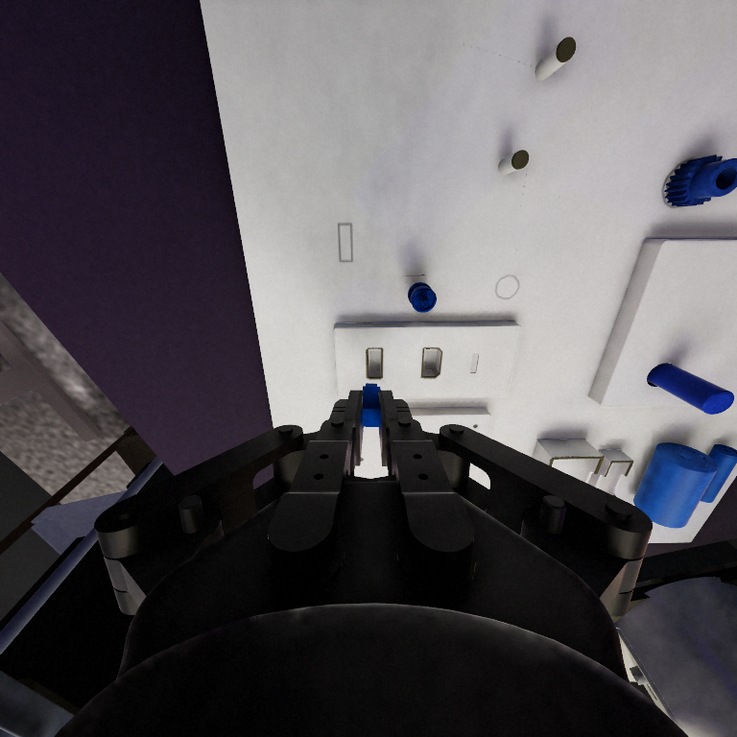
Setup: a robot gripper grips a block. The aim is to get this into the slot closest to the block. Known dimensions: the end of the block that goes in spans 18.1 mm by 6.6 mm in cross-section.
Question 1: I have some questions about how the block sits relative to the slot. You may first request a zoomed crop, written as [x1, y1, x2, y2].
[290, 320, 420, 450]
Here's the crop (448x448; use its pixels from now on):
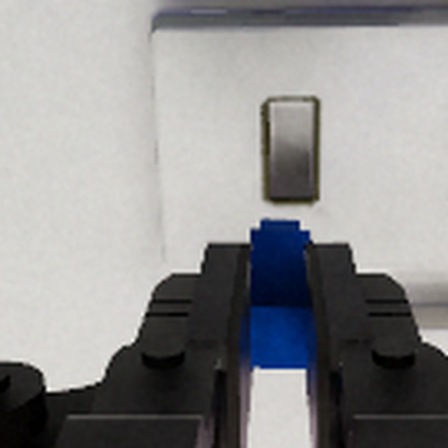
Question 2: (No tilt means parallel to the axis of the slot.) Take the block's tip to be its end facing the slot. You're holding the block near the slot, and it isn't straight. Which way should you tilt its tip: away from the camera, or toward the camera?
toward
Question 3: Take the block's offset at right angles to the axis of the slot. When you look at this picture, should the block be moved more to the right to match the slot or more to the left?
right
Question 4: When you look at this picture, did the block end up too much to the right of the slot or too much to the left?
left
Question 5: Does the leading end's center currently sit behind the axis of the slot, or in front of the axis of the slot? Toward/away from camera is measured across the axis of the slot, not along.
behind
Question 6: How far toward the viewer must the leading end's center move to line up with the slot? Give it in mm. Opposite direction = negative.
7.6
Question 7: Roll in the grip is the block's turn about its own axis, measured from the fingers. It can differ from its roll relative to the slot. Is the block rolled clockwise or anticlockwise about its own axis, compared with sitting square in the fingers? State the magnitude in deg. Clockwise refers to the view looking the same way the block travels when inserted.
0°
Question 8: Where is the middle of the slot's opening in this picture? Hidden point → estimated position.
(291,151)
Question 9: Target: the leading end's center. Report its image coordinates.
(280,269)
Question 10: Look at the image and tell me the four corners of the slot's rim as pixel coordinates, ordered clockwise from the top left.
(268,102), (314,101), (314,199), (269,200)
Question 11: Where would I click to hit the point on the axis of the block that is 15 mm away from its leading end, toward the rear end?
(281,306)
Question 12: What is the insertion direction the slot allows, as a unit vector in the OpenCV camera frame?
[-0.02, -0.43, 0.90]
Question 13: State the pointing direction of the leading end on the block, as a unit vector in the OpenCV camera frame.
[0.00, -0.28, 0.96]
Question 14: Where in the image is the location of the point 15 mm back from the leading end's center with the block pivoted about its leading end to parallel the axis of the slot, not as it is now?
(283,319)
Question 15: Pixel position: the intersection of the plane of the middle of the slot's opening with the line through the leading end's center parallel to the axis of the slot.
(276,189)
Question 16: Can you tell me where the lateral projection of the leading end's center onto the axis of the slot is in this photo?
(298,227)
